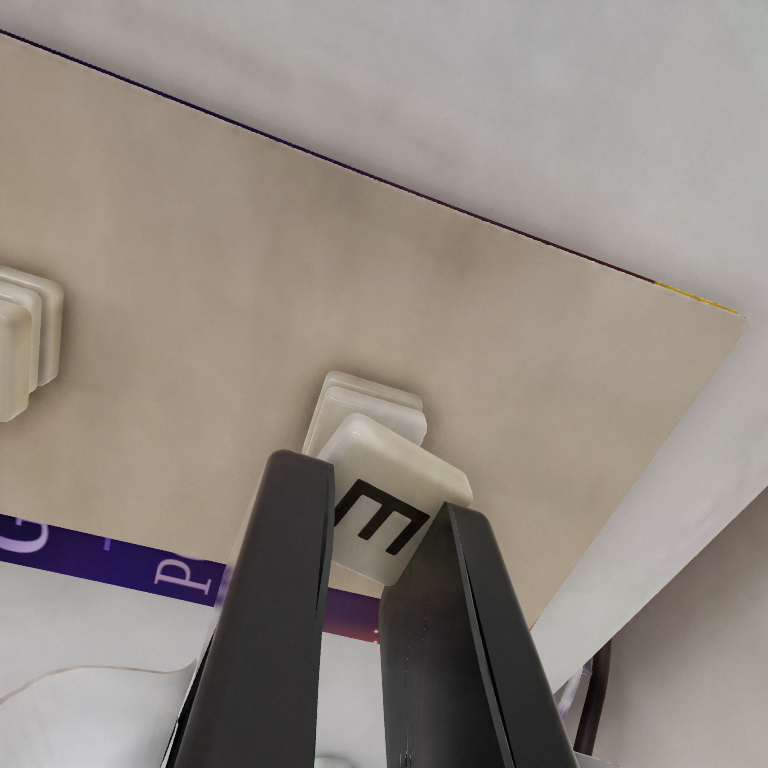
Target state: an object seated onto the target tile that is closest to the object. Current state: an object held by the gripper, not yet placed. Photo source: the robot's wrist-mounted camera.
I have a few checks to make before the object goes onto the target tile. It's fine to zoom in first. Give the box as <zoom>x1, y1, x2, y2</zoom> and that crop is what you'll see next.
<zoom>150, 280, 510, 640</zoom>
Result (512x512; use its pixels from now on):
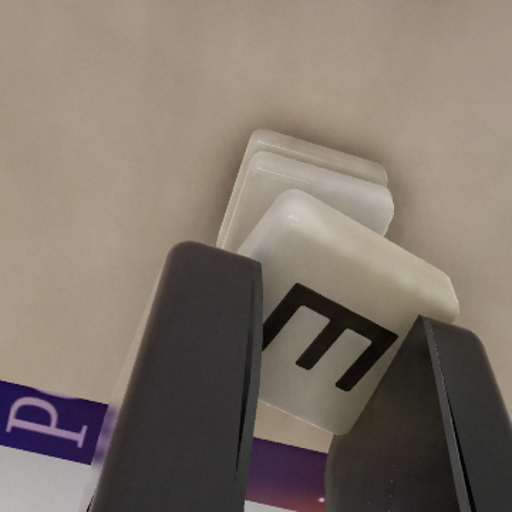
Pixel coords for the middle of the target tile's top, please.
[302, 248]
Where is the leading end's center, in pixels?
[317, 303]
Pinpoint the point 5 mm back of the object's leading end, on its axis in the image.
[319, 338]
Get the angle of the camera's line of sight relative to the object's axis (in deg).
39°
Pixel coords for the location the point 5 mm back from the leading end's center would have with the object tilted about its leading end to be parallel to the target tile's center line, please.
[317, 338]
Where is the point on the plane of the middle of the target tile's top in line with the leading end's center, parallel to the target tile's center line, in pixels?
[315, 196]
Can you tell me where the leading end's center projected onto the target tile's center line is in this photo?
[300, 364]
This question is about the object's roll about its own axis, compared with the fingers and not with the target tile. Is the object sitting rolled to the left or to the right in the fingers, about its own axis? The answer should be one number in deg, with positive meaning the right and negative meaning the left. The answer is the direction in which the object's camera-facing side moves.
12
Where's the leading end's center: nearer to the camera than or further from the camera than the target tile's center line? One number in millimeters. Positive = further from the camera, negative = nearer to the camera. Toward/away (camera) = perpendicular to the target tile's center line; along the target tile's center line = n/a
-8
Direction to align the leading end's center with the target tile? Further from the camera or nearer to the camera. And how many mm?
Further, 8 mm
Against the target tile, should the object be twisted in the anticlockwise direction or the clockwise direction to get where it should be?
anticlockwise
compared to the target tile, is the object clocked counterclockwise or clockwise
clockwise
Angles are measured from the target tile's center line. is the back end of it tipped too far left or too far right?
right
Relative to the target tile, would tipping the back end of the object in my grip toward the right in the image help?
No
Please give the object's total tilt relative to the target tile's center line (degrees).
2°
